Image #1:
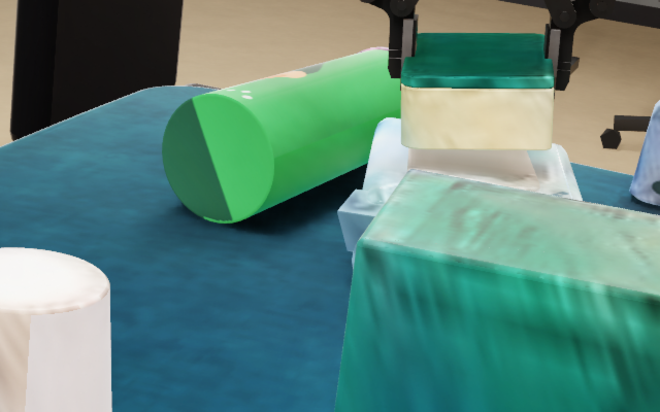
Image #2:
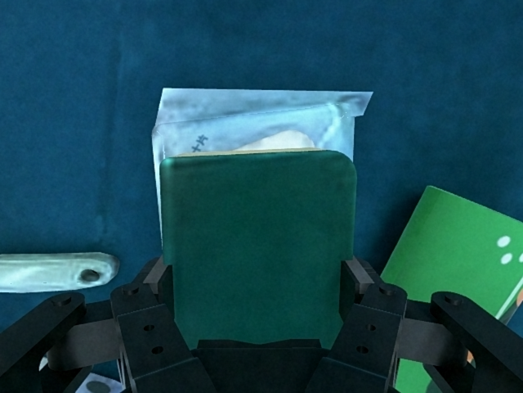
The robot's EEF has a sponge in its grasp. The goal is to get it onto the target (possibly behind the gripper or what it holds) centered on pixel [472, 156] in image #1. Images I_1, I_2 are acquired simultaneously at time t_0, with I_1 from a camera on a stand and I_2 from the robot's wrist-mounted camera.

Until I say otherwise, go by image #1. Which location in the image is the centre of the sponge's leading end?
(477, 122)

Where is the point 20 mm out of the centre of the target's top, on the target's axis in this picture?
(478, 119)

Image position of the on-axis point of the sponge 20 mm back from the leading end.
(478, 85)

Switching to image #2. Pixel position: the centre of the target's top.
(256, 243)

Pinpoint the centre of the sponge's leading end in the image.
(254, 255)

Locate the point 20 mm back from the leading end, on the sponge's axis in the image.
(256, 271)

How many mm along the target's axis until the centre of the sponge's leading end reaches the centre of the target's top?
18 mm

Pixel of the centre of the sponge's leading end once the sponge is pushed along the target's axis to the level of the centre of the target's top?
(257, 243)

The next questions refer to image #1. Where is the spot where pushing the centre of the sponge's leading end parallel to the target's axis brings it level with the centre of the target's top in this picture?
(471, 155)

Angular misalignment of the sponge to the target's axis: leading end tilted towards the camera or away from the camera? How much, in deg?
1 degree away

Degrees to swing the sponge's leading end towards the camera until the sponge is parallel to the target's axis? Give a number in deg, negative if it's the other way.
1

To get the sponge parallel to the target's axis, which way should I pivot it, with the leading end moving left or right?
left

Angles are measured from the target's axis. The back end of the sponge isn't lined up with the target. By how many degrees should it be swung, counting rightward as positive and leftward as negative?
+7°

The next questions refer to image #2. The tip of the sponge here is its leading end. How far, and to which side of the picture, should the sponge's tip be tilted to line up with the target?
7° to the right

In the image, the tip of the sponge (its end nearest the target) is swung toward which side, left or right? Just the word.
left
